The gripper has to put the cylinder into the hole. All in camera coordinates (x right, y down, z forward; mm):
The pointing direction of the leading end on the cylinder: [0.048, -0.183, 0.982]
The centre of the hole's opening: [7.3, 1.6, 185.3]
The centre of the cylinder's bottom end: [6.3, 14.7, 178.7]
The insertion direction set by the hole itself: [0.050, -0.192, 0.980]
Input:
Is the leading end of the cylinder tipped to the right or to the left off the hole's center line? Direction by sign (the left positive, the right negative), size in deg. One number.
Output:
0

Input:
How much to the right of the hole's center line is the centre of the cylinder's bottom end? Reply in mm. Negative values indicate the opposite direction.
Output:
0

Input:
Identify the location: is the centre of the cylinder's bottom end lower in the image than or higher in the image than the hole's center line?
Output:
Lower

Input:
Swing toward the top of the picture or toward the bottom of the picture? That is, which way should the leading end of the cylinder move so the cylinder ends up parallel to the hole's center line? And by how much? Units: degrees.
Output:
1° up
